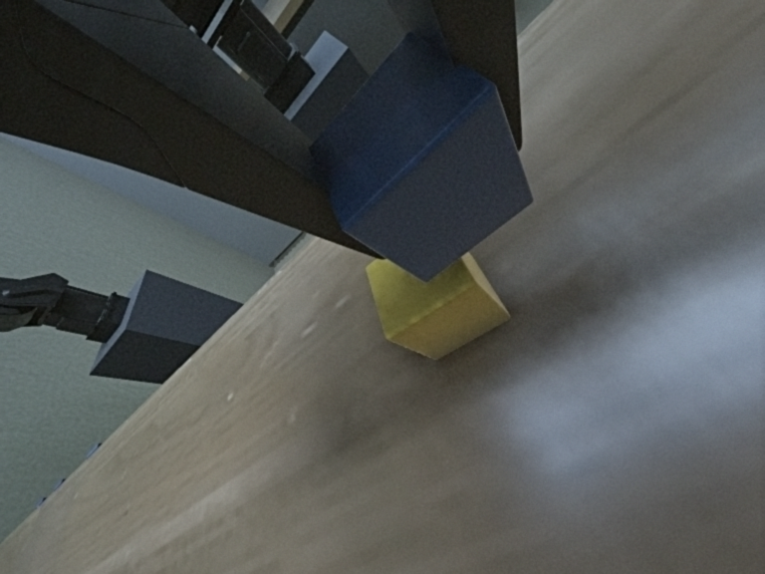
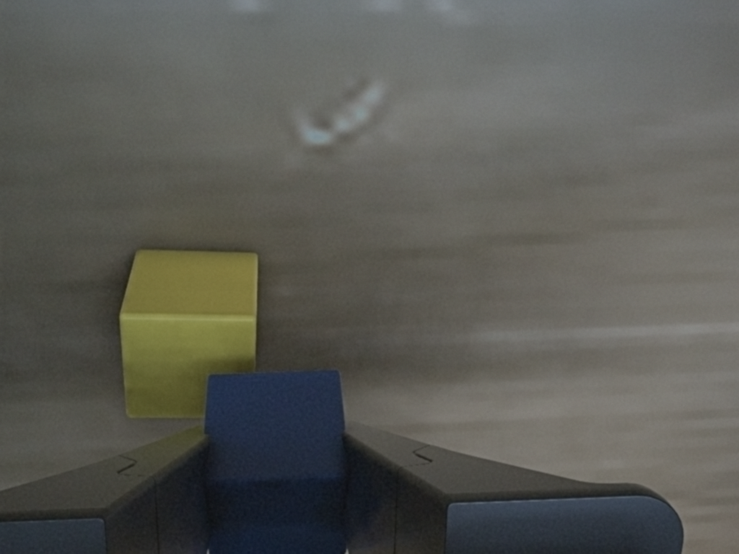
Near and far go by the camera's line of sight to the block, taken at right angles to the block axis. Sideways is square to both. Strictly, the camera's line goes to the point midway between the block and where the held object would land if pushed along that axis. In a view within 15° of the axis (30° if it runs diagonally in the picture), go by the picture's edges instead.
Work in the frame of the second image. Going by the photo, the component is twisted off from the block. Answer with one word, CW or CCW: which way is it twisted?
CCW
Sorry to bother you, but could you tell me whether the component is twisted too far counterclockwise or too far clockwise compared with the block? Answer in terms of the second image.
Counterclockwise
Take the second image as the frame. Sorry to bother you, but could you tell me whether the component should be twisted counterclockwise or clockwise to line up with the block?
Clockwise
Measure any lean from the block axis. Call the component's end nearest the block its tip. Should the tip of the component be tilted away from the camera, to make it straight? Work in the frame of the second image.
Yes
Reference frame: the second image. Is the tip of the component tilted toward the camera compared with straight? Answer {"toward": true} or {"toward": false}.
{"toward": true}
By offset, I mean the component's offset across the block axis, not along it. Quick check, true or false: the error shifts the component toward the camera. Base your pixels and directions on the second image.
False
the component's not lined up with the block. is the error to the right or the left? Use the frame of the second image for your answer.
to the right
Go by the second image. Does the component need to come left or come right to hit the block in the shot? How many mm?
Left, 18 mm
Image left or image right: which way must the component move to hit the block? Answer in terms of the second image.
Image left
